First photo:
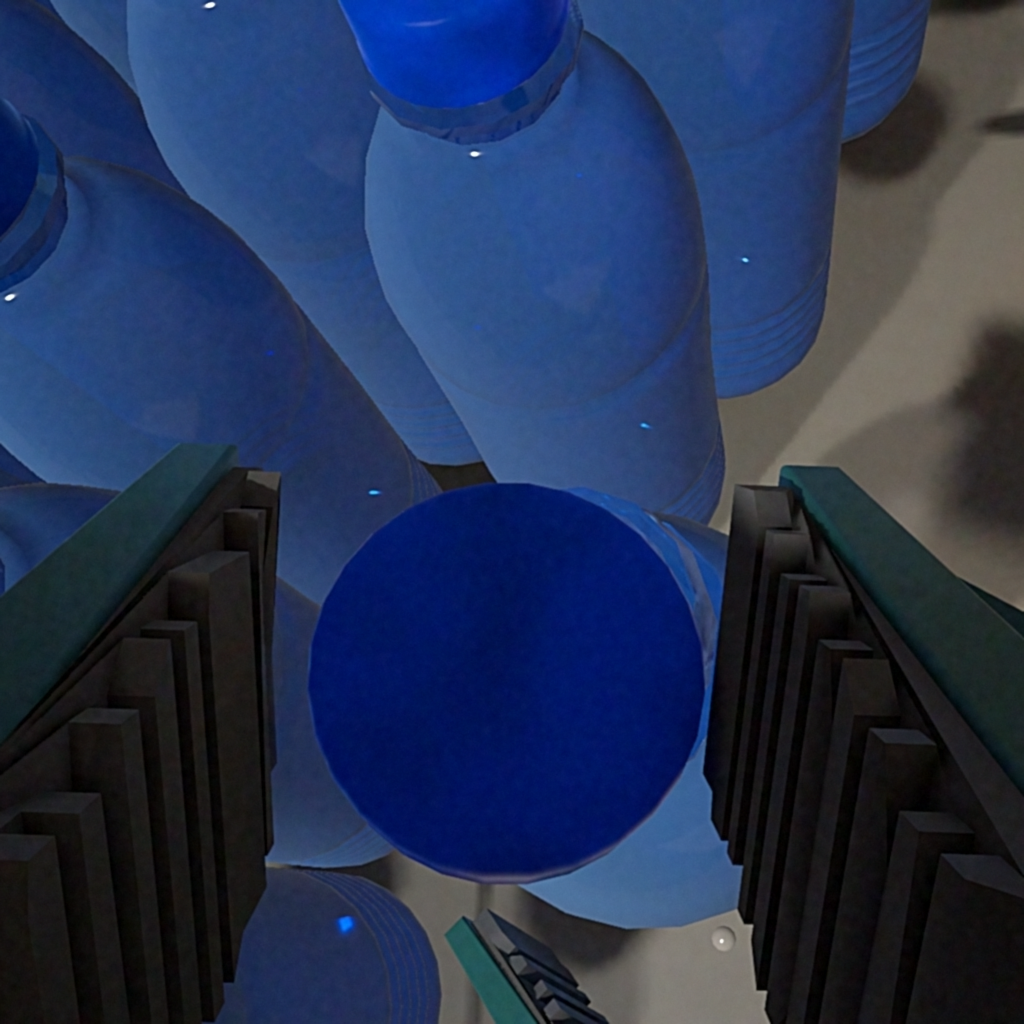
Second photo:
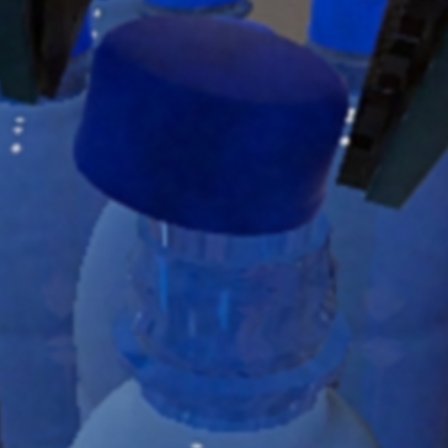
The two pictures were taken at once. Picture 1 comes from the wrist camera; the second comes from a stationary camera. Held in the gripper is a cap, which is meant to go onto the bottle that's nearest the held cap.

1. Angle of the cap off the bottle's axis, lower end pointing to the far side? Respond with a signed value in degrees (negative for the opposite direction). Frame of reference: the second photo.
2
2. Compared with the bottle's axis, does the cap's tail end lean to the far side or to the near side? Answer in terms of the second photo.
near side
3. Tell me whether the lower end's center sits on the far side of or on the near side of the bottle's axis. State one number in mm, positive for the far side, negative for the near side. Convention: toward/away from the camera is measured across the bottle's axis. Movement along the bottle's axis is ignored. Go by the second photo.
-10
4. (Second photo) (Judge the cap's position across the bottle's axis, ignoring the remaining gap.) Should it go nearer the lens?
No
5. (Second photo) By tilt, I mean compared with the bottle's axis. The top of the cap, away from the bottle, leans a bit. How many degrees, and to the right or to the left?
13° to the right
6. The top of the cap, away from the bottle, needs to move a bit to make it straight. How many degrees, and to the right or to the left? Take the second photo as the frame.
13° to the left
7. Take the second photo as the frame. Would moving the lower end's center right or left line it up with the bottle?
right
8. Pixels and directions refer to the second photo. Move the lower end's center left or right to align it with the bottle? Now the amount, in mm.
4 mm right
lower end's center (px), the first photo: [505, 695]
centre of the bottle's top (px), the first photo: [563, 608]
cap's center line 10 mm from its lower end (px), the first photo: [506, 673]
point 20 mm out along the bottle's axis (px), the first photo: [519, 544]
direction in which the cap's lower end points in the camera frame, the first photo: [-0.01, 0.32, 0.95]
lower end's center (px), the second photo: [196, 170]
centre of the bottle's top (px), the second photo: [231, 223]
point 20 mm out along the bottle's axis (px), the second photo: [235, 70]
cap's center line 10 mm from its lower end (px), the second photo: [217, 90]
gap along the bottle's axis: 11 mm
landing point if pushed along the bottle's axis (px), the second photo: [196, 257]
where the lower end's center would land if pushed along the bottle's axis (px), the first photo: [531, 717]
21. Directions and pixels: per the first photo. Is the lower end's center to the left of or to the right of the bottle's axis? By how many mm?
3 mm left
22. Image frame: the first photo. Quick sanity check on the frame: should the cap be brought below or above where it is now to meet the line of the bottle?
Above
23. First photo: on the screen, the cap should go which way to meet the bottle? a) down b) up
b
